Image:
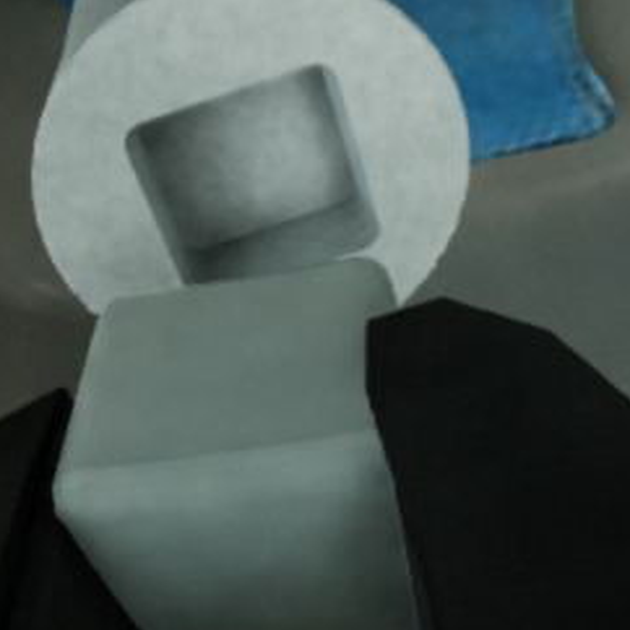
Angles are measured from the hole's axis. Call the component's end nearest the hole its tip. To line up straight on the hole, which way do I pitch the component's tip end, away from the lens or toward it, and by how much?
Toward the lens, 2°

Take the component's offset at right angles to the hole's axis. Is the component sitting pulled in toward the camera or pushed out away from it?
Pushed out away from the camera, 1.3 mm.

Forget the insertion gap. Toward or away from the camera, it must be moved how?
Toward the camera

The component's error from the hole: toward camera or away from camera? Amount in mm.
Away from camera, 1.3 mm.

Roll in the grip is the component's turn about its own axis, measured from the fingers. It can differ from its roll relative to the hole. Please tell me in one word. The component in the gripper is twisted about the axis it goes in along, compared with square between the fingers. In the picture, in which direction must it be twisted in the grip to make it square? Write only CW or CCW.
CCW

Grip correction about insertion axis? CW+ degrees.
-8°

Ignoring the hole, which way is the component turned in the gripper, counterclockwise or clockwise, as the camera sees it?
It's turned clockwise in the gripper.

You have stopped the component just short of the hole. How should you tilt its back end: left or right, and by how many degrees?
Right, 6°

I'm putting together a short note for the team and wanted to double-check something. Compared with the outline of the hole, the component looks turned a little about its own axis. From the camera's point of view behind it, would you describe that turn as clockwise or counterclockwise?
Clockwise

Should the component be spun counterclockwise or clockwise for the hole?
Counterclockwise

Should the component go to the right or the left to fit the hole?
It should go to the right.

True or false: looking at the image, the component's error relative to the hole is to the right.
False
